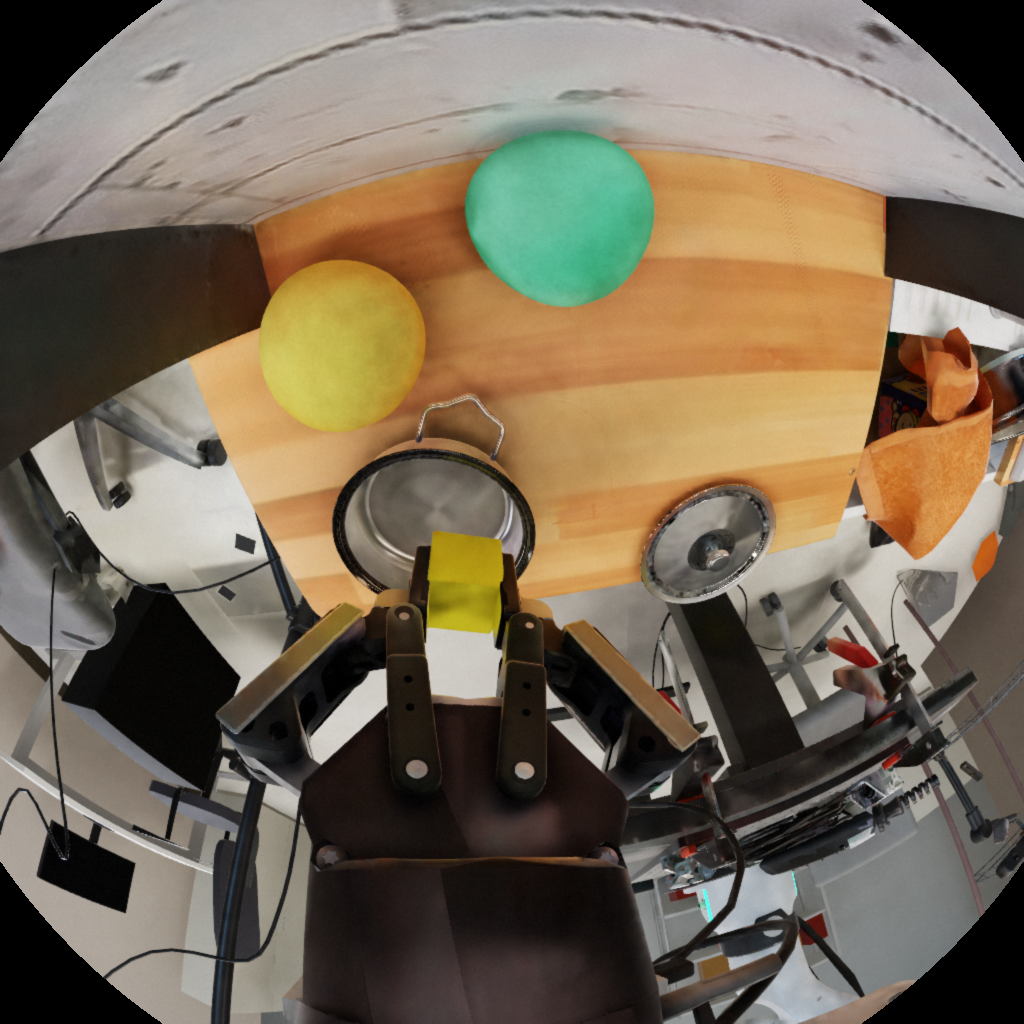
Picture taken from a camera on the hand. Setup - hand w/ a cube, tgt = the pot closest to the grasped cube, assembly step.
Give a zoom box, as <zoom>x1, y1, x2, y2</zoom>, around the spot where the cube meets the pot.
<zoom>180, 180, 700, 700</zoom>
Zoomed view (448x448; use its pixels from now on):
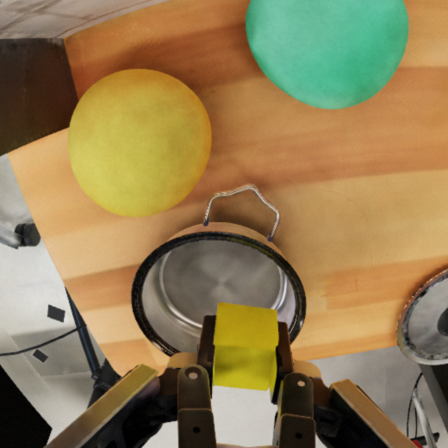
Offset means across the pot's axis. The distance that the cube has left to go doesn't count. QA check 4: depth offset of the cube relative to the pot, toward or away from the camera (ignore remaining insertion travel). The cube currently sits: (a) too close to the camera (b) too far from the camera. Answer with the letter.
a
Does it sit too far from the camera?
No.
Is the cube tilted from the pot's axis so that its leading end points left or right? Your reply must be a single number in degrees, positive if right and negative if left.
0
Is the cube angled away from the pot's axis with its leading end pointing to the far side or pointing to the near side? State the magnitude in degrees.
Near side, 1°
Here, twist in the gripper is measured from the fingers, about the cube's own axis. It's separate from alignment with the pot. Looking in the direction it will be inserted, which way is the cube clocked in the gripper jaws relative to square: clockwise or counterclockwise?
Clockwise
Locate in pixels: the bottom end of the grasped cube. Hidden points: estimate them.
(243, 326)
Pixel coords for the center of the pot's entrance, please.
(217, 312)
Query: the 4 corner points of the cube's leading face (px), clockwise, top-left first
(218, 300), (277, 308), (266, 349), (212, 342)
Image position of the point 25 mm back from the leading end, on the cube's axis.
(242, 363)
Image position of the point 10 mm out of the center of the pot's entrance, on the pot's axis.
(216, 323)
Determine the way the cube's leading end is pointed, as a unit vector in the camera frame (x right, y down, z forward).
[-0.07, -0.59, 0.80]
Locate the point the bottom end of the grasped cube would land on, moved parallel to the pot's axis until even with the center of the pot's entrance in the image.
(244, 304)
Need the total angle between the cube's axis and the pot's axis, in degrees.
1°
